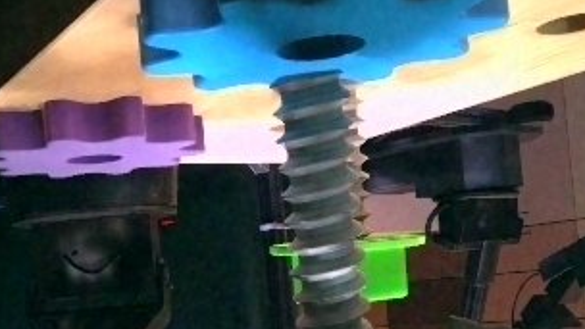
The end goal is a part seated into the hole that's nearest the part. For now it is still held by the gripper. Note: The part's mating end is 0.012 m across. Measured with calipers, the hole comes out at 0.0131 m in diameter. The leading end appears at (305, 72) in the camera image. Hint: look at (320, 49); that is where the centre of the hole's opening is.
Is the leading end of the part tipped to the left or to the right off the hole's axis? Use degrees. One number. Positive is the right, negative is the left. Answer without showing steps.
-0.2

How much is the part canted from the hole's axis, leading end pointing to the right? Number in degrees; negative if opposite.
-0.2

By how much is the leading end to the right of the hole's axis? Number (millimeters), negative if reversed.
-2.5

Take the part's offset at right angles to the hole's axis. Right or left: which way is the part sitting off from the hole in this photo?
left

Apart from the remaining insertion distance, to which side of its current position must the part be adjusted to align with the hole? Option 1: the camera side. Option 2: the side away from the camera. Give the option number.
2

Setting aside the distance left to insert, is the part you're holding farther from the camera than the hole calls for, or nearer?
Nearer

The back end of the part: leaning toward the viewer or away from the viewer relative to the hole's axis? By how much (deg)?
away, 14.3°

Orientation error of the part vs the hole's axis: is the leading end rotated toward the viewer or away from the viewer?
toward

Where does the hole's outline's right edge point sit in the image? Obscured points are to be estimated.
(365, 43)

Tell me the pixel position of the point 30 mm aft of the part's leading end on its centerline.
(325, 272)

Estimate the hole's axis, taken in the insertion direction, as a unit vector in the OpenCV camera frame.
[-0.10, -1.00, 0.01]

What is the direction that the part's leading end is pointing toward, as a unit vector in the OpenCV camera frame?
[-0.12, -0.96, -0.24]

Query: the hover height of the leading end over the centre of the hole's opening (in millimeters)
3.9 mm

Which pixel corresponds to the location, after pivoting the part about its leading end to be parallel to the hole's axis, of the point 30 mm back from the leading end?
(325, 278)

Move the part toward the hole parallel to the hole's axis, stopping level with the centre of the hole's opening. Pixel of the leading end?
(302, 45)
